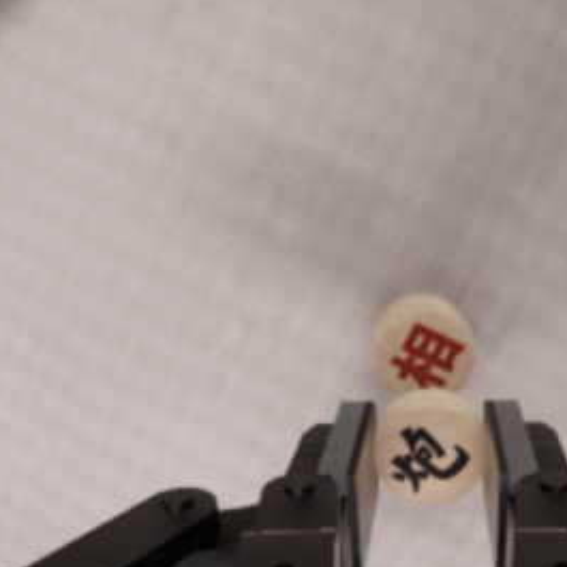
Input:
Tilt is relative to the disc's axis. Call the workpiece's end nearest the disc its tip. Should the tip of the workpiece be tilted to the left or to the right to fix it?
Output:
The tip should be tilted to the left.

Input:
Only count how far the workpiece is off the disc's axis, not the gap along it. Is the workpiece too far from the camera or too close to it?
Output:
Too far from the camera, by 12.7 mm.

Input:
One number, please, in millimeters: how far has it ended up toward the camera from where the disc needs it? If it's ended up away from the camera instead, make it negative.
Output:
-12.7 mm

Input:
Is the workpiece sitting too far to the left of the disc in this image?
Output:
Yes

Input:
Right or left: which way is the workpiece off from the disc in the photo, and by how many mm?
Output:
Left, 3.4 mm
